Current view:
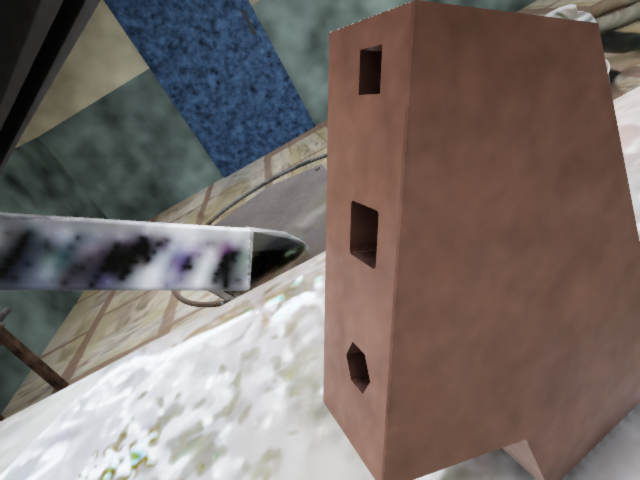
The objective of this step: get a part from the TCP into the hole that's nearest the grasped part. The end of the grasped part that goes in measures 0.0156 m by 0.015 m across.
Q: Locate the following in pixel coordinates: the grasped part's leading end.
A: (245, 257)

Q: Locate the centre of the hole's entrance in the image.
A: (363, 233)

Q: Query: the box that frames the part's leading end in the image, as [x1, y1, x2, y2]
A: [236, 227, 254, 291]

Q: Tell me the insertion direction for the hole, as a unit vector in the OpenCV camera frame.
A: [0.92, -0.10, 0.37]

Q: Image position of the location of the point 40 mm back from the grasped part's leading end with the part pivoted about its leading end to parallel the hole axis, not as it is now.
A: (68, 278)

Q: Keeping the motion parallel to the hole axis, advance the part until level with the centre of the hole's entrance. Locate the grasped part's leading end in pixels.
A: (362, 244)

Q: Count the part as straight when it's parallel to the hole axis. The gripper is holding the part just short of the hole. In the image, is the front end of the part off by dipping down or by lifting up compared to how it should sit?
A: down

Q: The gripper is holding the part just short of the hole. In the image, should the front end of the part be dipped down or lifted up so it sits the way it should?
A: up

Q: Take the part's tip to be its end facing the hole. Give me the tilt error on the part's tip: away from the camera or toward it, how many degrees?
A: Away from the camera, 3°

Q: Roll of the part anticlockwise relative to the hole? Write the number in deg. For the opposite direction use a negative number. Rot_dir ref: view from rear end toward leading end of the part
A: 13

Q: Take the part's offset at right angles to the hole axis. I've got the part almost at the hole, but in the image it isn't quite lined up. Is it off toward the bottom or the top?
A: bottom

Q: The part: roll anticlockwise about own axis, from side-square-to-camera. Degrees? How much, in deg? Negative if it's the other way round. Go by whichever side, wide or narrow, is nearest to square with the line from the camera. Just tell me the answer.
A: -4
